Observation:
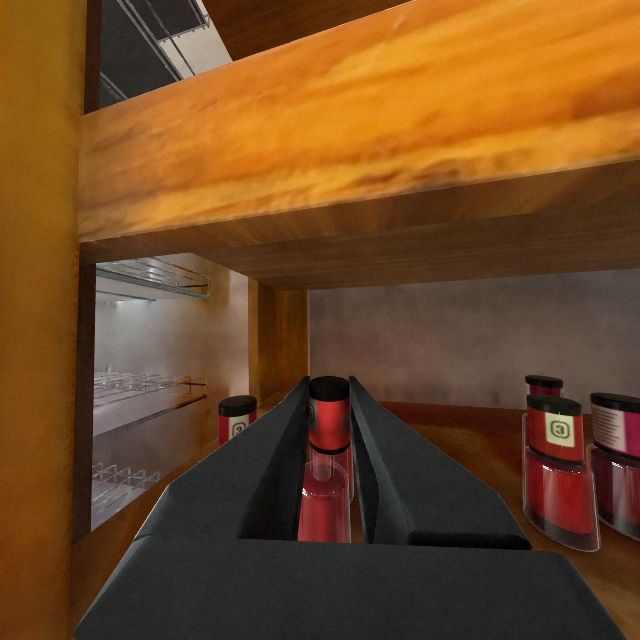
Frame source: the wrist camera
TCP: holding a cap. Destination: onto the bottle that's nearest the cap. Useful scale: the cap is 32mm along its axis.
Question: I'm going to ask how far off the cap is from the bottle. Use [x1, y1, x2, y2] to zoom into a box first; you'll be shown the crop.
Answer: [270, 330, 410, 470]
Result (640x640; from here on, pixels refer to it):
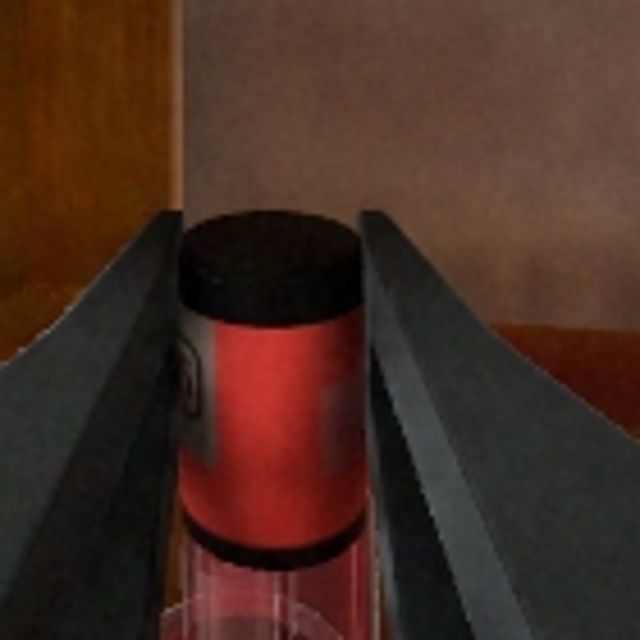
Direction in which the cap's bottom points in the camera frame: [0.01, 1.00, 0.06]
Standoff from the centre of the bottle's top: 4.5 mm

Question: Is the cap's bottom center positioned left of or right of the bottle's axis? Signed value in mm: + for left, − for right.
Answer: -4.2
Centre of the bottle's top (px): (237, 544)
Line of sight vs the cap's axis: 56°

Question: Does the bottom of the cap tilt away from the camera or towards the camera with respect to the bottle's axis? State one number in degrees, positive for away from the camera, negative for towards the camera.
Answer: 6

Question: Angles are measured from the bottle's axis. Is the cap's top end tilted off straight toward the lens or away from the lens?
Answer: Toward the lens, 6 degrees.
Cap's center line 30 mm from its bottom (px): (270, 254)

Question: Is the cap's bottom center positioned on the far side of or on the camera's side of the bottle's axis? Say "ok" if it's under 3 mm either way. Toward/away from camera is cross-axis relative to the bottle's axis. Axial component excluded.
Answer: ok
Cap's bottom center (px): (273, 505)
